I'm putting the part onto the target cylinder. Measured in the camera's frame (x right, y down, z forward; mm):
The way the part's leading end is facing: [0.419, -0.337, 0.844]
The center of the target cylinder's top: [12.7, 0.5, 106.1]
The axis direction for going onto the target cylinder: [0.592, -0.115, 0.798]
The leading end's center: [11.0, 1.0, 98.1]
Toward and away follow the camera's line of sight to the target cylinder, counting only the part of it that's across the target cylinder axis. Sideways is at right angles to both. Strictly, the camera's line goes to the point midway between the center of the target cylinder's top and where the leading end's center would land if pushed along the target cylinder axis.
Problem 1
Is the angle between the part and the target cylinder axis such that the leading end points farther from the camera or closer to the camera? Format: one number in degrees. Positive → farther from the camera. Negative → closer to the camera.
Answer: +7

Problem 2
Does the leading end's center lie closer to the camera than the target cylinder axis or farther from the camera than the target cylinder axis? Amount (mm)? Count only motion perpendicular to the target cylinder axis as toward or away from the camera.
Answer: 3 mm closer

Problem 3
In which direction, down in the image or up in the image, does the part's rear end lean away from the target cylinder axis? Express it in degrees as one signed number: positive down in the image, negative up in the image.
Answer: +15
